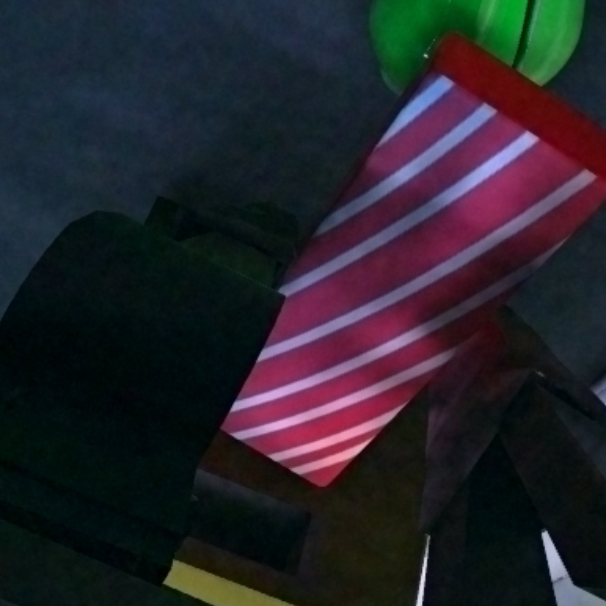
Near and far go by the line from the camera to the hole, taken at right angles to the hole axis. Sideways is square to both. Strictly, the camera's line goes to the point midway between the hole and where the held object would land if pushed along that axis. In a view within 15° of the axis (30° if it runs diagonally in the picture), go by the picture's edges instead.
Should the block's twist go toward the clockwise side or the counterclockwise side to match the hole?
counterclockwise
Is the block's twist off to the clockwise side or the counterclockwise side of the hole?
clockwise
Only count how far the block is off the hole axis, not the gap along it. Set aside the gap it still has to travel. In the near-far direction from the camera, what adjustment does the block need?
Move it nearer the camera.
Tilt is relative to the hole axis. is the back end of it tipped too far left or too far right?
right
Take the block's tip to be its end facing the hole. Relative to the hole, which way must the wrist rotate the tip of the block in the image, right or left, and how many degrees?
Right, 7.8 degrees
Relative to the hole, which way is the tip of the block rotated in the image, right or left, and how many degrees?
Left, 7.8 degrees
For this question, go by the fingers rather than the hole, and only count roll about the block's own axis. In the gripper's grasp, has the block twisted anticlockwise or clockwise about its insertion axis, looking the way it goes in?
Clockwise
